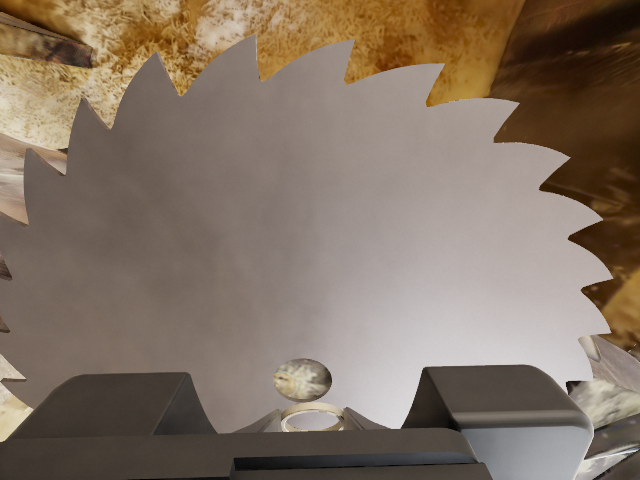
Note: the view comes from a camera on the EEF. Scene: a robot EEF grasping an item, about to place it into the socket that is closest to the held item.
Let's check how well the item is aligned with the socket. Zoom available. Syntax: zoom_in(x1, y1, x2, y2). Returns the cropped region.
zoom_in(250, 310, 420, 480)
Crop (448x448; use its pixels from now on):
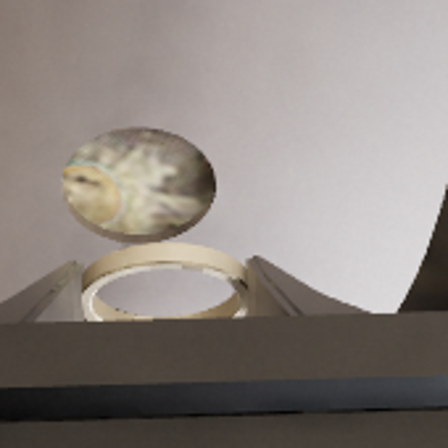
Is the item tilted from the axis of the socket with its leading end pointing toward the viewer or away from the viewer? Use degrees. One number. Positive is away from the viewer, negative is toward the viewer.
-14
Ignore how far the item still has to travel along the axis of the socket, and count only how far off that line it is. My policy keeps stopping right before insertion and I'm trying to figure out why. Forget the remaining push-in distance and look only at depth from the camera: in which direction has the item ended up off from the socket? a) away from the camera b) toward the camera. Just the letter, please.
a
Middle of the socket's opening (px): x=139, y=187
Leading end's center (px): x=165, y=284
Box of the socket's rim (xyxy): [61, 127, 216, 243]
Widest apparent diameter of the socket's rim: 155 px
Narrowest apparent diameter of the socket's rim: 116 px
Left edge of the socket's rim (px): x=60, y=187
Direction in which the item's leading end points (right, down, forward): [-0.03, -0.60, 0.80]
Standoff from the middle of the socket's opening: 19.1 mm
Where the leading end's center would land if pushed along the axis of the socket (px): x=165, y=197
